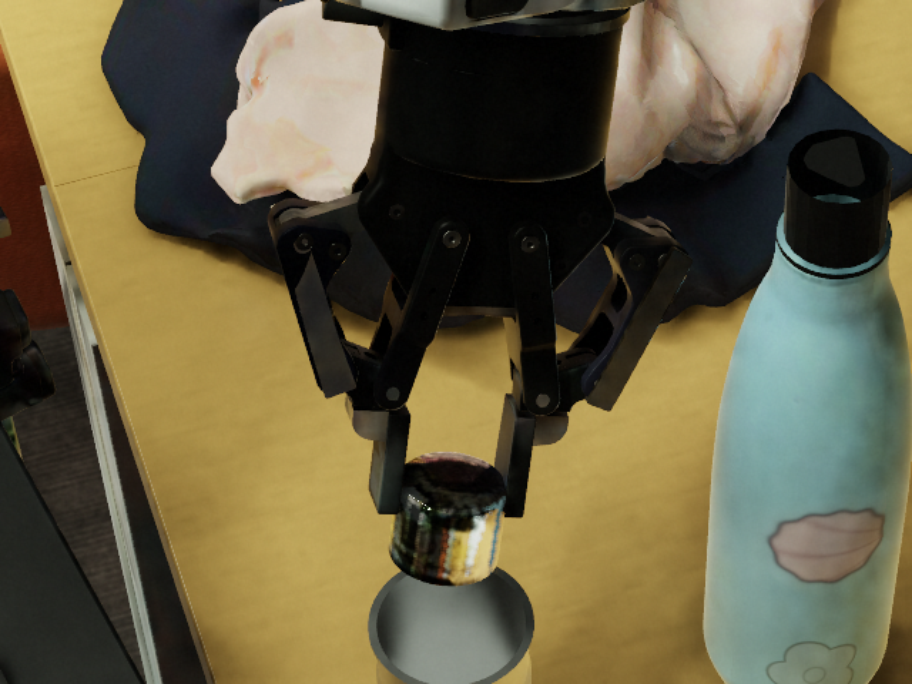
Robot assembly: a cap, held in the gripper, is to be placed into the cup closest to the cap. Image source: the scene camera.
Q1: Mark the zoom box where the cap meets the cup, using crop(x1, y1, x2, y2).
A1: crop(340, 384, 640, 684)
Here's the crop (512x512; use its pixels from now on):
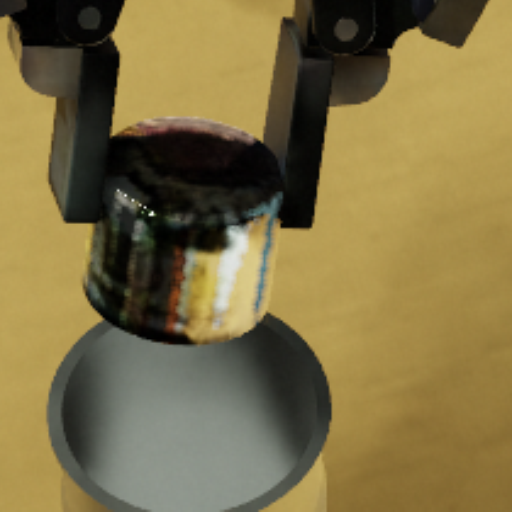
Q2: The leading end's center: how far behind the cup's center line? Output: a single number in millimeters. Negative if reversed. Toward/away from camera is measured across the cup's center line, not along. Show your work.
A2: Leading end at (175, 290), cup at (189, 411)
Gap along the axis ≈ 32.7 mm
Pushed straight in, it lands at (181, 386)
Its miss has a component of 25.3 px away from the viewer
Scale that way ≈ 4.02 px/mm
Offset = 25.3 / 4.02 = 6.3 mm
Final answer: 6.3
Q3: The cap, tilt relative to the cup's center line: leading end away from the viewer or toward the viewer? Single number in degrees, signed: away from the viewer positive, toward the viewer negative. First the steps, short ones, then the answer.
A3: Leading end at (175, 290)
30 mm back along its center line: (191, 166)
If it were straight, that would be at (169, 198)
The difference has a component of 36.3 px away from the viewer
At about 4.05 px/mm, that's 36.3 / 4.05 = 9.0 mm
Its back end leans asin(9.0 / 30) = 17° that way, so its leading end points toward the viewer
Final answer: -17
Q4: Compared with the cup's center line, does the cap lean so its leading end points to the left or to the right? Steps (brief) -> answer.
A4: Leading end at (175, 290)
30 mm back along its center line: (191, 166)
If it were straight, that would be at (169, 198)
The difference has a component of 23.4 px to the right
At about 5.14 px/mm, that's 23.4 / 5.14 = 4.6 mm
Its back end leans asin(4.6 / 30) = 9° that way, so its leading end points to the left
Final answer: left
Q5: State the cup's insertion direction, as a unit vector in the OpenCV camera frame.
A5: [0.03, 0.65, 0.76]
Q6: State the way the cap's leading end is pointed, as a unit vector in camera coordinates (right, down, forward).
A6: [-0.11, 0.85, 0.52]
